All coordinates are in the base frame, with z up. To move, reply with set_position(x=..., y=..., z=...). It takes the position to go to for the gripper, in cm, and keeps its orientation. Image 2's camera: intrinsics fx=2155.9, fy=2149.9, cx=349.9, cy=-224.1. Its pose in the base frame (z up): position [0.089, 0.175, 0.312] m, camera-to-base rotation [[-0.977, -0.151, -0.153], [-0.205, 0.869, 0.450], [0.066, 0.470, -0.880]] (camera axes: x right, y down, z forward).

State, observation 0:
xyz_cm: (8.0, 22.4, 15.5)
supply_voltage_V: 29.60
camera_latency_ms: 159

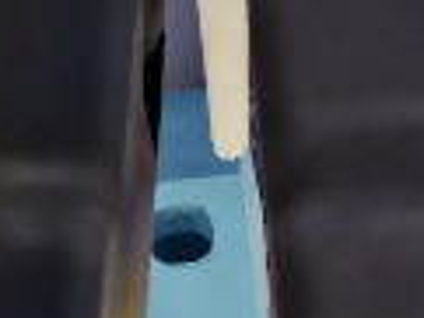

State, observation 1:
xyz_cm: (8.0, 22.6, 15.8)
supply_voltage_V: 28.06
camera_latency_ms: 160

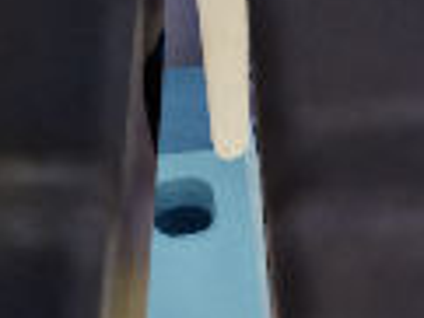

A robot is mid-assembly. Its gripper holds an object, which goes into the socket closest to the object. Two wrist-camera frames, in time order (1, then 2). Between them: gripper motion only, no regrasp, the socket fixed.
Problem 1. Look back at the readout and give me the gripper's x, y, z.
(8.0, 22.6, 15.8)

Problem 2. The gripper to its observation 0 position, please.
set_position(x=8.0, y=22.4, z=15.5)

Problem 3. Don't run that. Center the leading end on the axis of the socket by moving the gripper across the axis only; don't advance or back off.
set_position(x=8.6, y=22.9, z=16.0)
